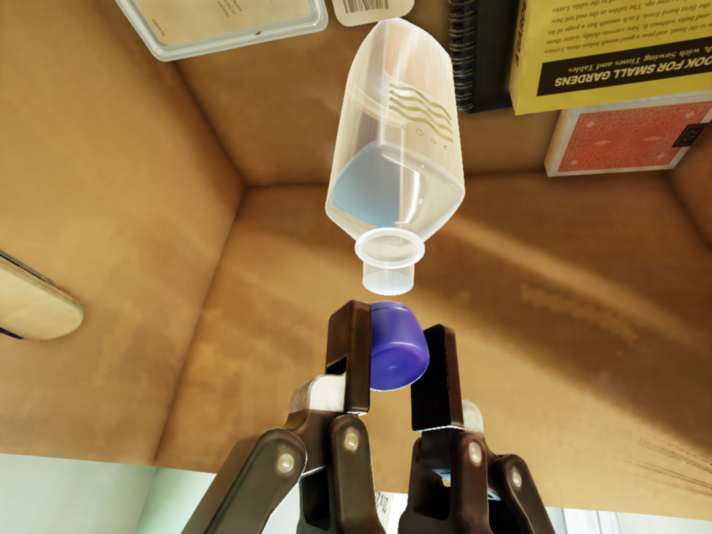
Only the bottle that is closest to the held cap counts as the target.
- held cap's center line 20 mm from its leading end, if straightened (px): (377, 374)
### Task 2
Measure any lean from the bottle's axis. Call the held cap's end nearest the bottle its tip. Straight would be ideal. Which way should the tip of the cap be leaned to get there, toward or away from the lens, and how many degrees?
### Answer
Toward the lens, 22°
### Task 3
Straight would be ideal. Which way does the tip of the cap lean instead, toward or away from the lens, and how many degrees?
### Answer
Away from the lens, 22°
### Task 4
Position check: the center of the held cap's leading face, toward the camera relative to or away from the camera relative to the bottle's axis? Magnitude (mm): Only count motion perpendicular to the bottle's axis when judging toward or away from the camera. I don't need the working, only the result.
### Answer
0 mm
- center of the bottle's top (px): (387, 284)
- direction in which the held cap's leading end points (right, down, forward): [-0.16, -0.58, 0.80]
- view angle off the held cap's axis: 48°
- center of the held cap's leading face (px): (380, 326)
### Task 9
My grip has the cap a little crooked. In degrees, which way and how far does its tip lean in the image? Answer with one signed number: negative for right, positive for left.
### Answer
15°
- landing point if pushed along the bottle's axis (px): (382, 283)
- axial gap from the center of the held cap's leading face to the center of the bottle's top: 21 mm
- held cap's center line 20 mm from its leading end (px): (391, 365)
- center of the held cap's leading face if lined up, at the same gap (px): (385, 327)
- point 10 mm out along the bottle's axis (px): (386, 304)
